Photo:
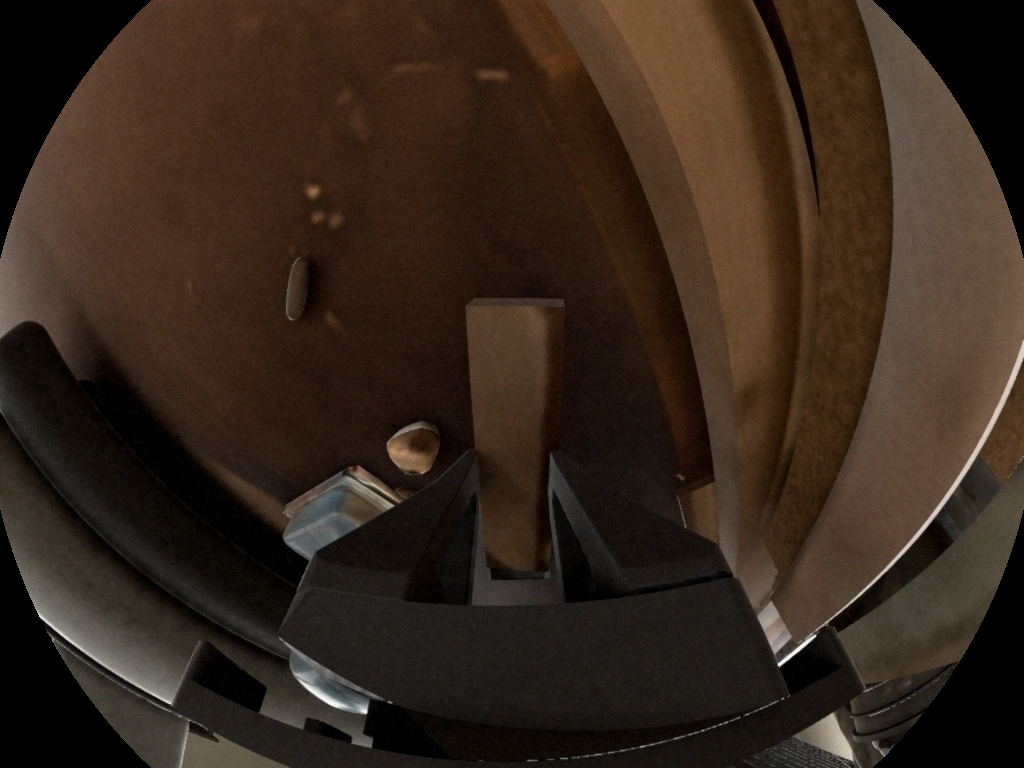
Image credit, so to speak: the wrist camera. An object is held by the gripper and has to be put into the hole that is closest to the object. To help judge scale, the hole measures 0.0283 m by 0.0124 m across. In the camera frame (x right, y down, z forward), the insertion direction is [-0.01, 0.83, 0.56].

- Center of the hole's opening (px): (519, 568)
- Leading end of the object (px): (518, 560)
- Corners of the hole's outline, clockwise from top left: (488, 557), (548, 555), (550, 578), (488, 580)
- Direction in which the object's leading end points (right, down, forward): [0.02, 0.91, 0.41]
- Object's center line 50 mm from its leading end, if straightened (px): (522, 492)
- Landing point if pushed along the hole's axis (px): (518, 568)
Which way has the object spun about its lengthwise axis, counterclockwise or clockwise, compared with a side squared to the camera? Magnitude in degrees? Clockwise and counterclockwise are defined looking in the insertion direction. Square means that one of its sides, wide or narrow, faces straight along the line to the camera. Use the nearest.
Clockwise, 6°
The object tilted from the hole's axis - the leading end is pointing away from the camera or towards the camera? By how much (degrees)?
Towards, 10°
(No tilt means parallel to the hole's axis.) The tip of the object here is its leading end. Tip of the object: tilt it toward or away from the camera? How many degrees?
Away, 10°
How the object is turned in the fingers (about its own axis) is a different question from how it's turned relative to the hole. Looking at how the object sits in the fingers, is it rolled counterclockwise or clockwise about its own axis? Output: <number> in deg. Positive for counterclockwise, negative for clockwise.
-7
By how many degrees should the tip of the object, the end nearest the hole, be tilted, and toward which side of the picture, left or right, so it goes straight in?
2° to the left
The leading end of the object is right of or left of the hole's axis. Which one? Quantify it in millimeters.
0 mm
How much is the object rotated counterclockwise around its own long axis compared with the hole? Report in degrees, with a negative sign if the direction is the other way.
-8
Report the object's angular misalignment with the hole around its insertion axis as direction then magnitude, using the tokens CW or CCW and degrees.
CW 8
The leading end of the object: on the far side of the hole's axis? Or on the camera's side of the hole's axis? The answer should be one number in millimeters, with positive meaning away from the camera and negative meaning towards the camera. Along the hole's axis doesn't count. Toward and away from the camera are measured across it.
-1
